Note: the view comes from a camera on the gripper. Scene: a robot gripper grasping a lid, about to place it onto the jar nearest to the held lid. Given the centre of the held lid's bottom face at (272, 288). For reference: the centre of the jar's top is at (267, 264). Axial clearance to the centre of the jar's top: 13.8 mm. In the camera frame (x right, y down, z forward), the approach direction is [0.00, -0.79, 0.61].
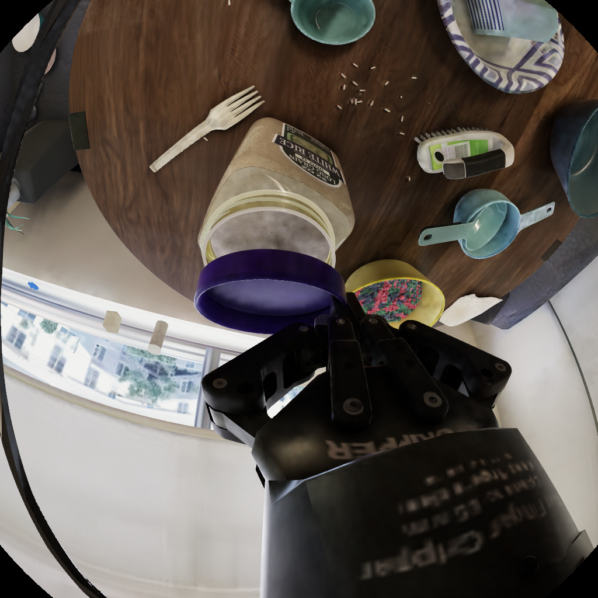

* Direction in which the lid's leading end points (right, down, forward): [0.00, -0.92, 0.40]
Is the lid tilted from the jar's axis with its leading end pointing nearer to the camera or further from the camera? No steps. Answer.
Nearer
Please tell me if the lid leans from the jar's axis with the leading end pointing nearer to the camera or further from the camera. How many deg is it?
Nearer, 14.2°
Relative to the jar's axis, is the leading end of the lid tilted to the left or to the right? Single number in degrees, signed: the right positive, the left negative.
-2.2
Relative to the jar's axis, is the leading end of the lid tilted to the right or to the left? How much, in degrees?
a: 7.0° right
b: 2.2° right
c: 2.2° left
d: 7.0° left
c
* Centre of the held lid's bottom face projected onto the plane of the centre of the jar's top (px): (273, 273)
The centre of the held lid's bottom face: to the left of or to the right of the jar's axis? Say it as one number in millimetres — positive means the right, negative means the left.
4.2
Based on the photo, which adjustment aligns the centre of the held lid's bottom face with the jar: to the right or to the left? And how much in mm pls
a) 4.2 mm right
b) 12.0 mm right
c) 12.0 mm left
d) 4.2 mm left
d
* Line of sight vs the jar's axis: 45.1°
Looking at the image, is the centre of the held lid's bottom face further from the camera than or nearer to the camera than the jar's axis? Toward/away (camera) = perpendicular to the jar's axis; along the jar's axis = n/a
Further
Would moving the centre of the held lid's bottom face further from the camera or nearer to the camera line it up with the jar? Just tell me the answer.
Nearer
